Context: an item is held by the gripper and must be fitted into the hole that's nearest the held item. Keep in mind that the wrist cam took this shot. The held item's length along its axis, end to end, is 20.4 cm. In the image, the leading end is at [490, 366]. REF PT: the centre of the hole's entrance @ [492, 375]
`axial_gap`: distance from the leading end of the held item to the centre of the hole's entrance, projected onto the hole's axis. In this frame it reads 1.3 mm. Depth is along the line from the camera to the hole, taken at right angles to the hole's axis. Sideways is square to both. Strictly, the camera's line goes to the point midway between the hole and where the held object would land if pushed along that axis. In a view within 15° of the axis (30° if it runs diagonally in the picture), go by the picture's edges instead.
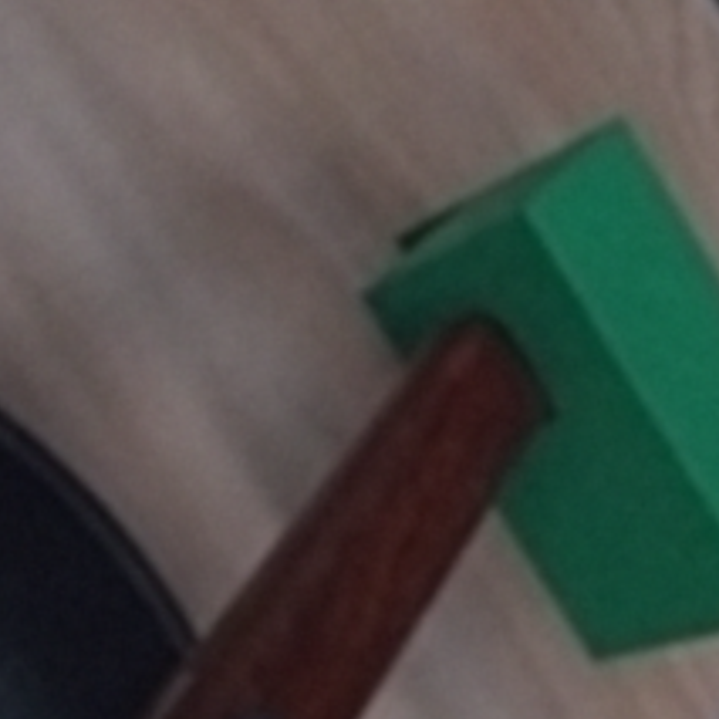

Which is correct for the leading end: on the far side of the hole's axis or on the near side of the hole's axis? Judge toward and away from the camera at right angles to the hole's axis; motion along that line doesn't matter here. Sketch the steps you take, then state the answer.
Leading end at [490, 366], hole at [492, 375]
Gap along the axis ≈ 1.3 mm
Pushed straight in, it lands at [494, 362]
Its miss has a component of 11.7 px to the near side
Scale that way ≈ 6.28 px/mm
Offset = 11.7 / 6.28 = 1.9 mm
So: Near side
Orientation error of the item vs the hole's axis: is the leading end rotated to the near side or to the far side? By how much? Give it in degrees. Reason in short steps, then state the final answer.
Leading end at [490, 366]
50 mm back along its center line: [290, 660]
If it were straight, that would be at [282, 617]
The difference has a component of 28.8 px to the far side
At about 7.0 px/mm, that's 28.8 / 7.0 = 4.1 mm
Its rear end leans asin(4.1 / 50) = 5° that way, so its leading end points to the near side
So: 5 deg to the near side
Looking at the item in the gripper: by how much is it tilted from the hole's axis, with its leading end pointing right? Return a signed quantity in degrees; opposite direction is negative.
-4
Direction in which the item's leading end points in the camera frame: [0.45, -0.44, 0.78]
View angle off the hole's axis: 36 deg
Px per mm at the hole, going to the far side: 6.2
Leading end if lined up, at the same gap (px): [488, 379]
